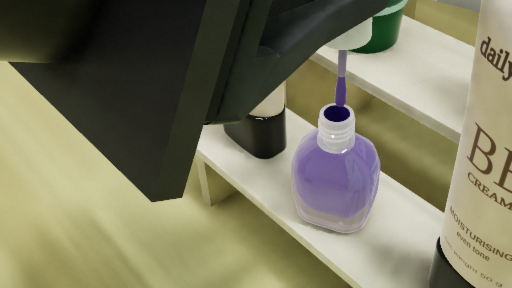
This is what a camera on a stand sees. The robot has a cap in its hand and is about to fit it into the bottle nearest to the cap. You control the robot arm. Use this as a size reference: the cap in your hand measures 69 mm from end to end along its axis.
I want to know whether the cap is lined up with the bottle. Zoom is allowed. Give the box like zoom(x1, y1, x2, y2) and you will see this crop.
zoom(290, 10, 400, 120)
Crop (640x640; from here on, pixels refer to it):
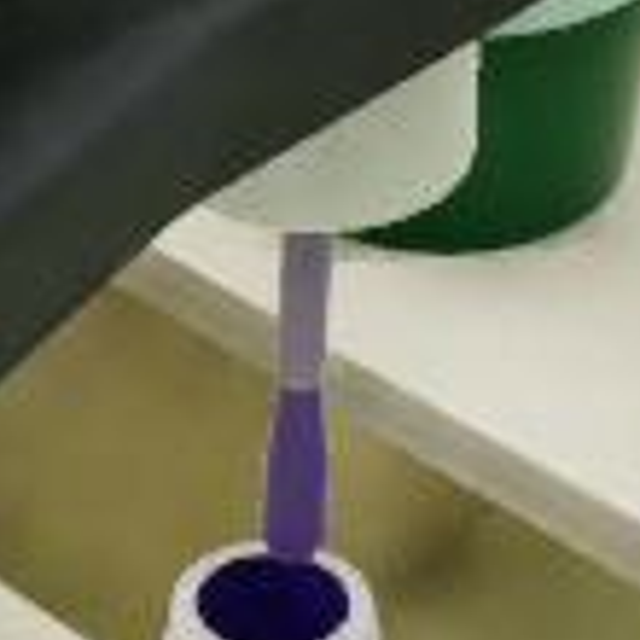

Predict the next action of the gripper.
It's lined up and straight, so push it straight in.
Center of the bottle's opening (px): x=272, y=600
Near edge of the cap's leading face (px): x=291, y=571
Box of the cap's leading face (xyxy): [258, 529, 326, 571]
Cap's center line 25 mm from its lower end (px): x=309, y=189
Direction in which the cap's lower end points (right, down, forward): [0.06, 0.74, 0.67]
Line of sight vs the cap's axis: 52 degrees
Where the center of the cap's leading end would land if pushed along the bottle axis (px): x=290, y=585
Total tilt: 1 degree
